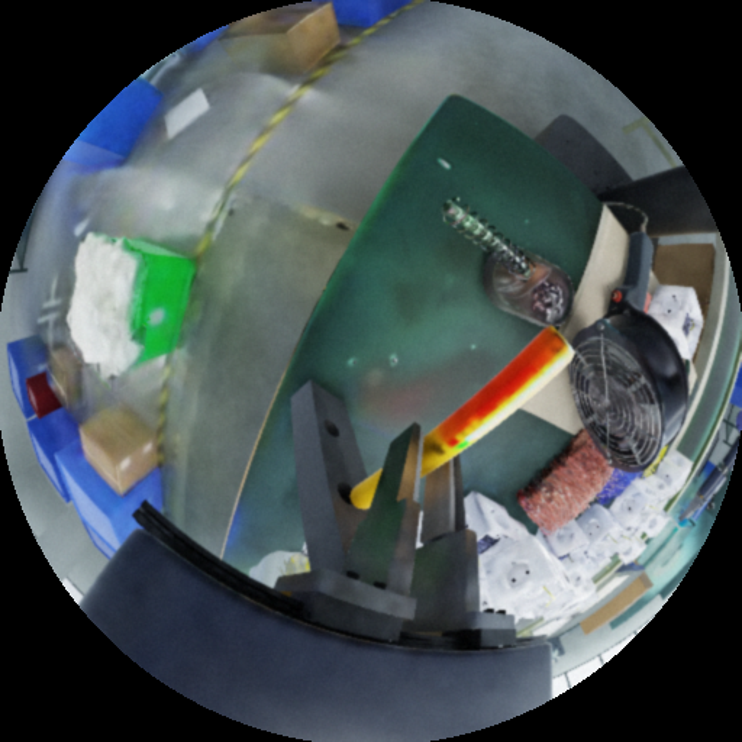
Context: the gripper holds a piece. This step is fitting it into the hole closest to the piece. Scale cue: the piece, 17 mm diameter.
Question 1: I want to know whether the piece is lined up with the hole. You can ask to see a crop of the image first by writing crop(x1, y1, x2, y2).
crop(260, 420, 410, 570)
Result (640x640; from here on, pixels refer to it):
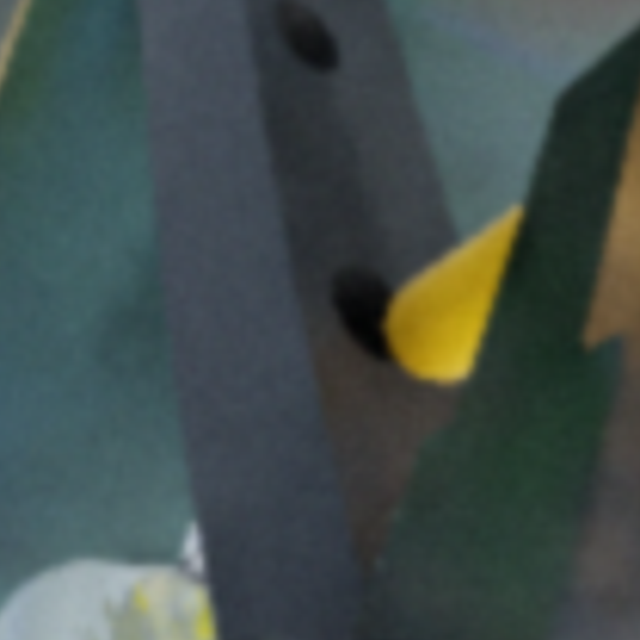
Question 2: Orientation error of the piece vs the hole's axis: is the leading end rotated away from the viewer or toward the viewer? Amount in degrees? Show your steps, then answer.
If it were straight, the piece would be seen about 59° from end-on
It's seen about 39° from end-on
Its rear end leans 59 - 39 = 20° toward the viewer, so its leading end points away from the viewer
Answer: Away, 20 degrees
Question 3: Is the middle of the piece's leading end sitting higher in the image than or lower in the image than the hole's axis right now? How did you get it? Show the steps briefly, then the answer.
Leading end at [426, 335], hole at [371, 312]
Gap along the axis ≈ 6.2 mm
Pushed straight in, it lands at [398, 352]
Its miss has a component of 48.0 px toward the bottom of the picture
Scale that way ≈ 6.18 px/mm
Offset = 48.0 / 6.18 = 7.8 mm
Answer: Lower
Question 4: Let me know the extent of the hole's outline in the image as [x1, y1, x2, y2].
[331, 263, 411, 362]
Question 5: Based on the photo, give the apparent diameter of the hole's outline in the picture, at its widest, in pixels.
111 px
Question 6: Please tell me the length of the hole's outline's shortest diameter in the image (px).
60 px
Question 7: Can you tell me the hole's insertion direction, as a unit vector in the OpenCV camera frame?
[-0.75, 0.63, 0.21]
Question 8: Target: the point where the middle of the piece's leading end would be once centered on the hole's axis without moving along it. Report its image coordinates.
[399, 294]
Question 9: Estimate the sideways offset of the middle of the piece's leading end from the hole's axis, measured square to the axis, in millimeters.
7.8 mm
